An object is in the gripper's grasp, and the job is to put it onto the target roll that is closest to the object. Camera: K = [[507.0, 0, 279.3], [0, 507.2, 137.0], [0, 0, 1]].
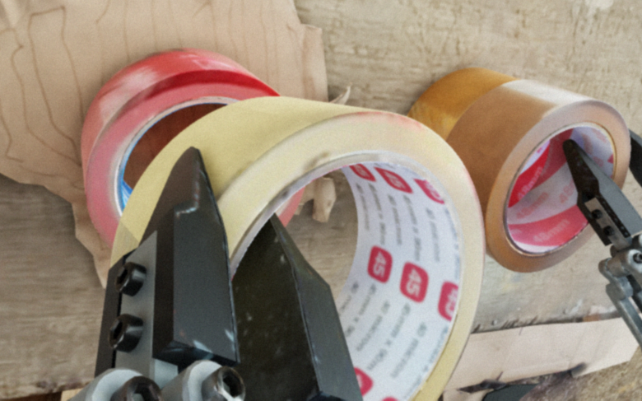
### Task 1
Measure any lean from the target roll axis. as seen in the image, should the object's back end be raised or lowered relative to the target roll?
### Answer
it should be lowered.
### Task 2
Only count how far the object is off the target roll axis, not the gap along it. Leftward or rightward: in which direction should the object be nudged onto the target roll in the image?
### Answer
Leftward
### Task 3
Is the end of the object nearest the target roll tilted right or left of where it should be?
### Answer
left
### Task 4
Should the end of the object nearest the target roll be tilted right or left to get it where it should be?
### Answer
right
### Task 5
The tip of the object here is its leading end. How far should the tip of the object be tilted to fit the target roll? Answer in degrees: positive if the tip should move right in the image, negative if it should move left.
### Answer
+9°
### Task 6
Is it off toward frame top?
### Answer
Yes
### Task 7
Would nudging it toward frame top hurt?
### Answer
Yes
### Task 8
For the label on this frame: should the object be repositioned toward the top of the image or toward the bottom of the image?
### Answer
Bottom
